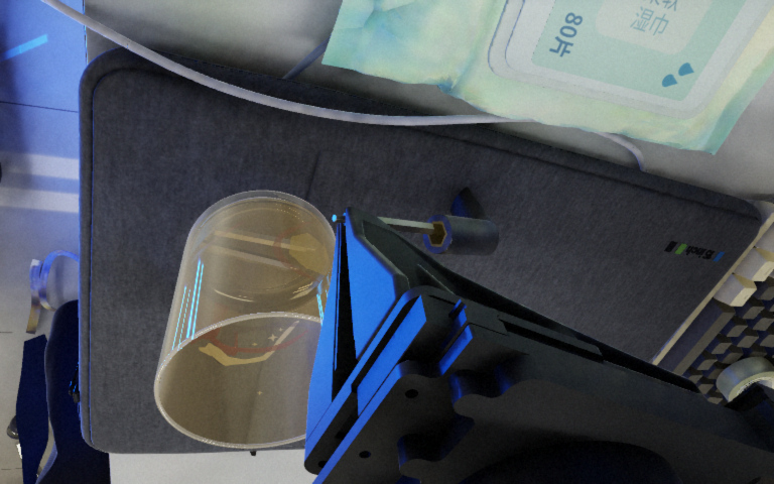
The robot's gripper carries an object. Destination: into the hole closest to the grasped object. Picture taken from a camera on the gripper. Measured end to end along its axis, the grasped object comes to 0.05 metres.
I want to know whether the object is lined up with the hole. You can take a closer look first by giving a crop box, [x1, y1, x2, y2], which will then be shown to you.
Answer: [370, 160, 480, 270]
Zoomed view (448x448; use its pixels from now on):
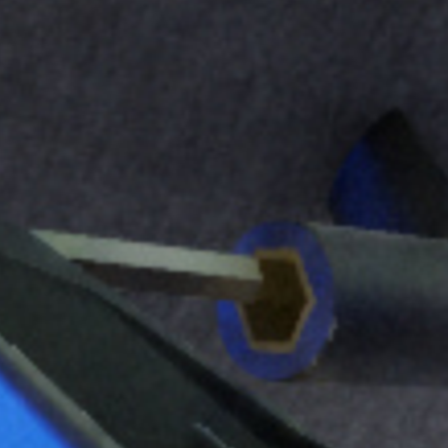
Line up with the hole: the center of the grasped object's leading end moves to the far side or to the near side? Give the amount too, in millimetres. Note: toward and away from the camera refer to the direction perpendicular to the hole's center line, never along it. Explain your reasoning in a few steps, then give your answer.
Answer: Leading end at [245, 280], hole at [273, 300]
Gap along the axis ≈ 3.0 mm
Pushed straight in, it lands at [264, 282]
Its miss has a component of 10.6 px to the far side
Scale that way ≈ 6.93 px/mm
Offset = 10.6 / 6.93 = 1.5 mm
=> near side, 1.5 mm
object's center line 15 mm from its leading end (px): [140, 268]
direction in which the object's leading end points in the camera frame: [0.76, 0.06, 0.65]
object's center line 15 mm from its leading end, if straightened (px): [141, 270]
